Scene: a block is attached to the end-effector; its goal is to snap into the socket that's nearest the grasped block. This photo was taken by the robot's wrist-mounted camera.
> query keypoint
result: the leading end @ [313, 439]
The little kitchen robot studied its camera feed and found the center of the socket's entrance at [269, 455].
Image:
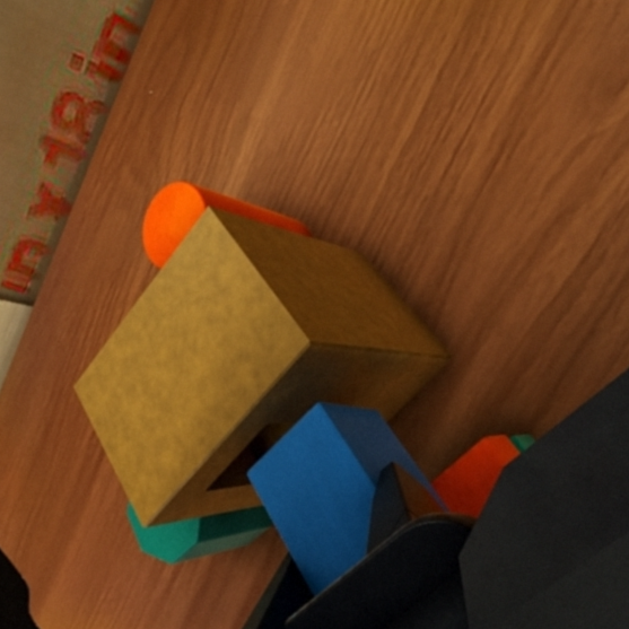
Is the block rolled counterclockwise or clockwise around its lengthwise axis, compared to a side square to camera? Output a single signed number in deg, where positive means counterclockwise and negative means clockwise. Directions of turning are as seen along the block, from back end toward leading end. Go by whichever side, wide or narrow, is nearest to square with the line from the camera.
27
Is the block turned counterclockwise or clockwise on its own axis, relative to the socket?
clockwise
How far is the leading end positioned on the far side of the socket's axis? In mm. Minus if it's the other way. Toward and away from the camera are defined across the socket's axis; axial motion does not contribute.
-15
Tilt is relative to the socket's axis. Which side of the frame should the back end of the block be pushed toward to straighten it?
Right
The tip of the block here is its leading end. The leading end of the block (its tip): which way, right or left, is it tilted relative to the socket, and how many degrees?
Right, 2°
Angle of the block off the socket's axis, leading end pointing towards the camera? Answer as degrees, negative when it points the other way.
-3
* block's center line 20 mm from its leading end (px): [354, 504]
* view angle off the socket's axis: 70°
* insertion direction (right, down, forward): [-0.52, -0.69, 0.51]
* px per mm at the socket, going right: 3.5
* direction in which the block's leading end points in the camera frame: [-0.47, -0.68, 0.55]
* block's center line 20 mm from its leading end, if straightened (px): [357, 503]
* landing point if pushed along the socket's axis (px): [295, 414]
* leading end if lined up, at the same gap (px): [285, 480]
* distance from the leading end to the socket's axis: 19 mm
